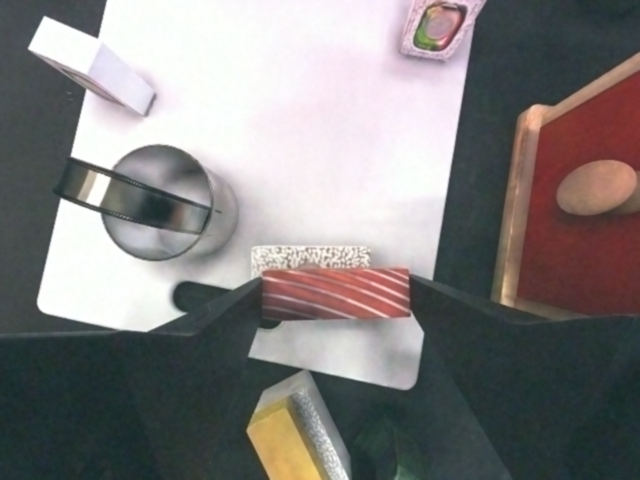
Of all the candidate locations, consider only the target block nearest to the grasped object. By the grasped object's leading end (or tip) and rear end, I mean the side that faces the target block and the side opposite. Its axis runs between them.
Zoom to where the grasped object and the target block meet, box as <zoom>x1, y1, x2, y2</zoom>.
<zoom>230, 140, 510, 420</zoom>
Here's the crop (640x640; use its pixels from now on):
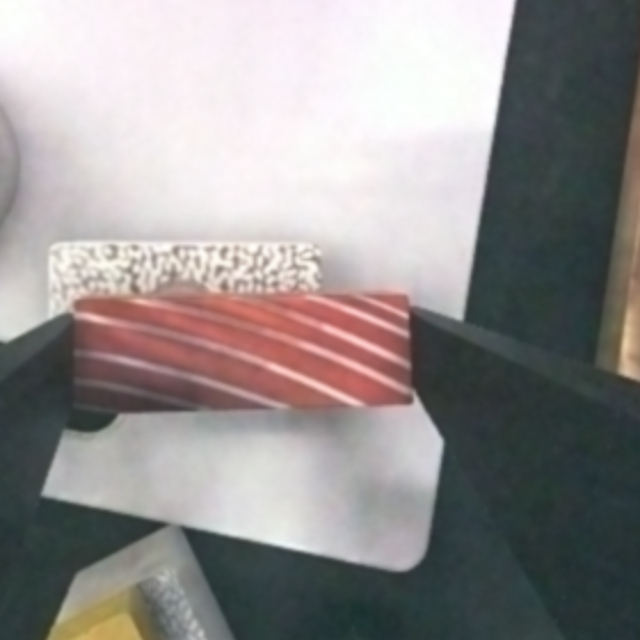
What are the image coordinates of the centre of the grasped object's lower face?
(239, 342)
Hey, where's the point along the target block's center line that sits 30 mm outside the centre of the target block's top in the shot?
(171, 338)
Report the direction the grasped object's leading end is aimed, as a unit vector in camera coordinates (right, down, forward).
[-0.05, 0.05, 1.00]
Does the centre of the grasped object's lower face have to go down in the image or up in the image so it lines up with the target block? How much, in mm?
Up, 5.7 mm
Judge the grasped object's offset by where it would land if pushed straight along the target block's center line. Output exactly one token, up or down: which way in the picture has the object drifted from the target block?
down
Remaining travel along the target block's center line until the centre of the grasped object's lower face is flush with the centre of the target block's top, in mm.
Can't tell exactly when looking along the axis: probably 0 to 11 mm. A side view would settle it.
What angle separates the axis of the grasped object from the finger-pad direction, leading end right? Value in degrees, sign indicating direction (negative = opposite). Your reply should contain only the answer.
0
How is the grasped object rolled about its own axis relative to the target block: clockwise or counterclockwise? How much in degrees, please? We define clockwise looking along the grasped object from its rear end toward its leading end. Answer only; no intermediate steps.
Counterclockwise, 1°
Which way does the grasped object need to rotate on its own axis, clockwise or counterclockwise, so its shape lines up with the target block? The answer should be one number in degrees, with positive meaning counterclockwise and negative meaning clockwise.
-1
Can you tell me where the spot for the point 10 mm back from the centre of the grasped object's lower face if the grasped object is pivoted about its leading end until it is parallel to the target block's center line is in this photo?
(241, 352)
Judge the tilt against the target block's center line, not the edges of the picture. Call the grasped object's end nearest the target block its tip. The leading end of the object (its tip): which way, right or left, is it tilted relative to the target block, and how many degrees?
Left, 4°
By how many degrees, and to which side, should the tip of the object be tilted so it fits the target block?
4° to the right
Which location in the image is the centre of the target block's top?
(184, 315)
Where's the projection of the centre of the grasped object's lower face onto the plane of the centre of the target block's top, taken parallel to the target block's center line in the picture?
(238, 338)
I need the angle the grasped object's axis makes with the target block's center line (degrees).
4°
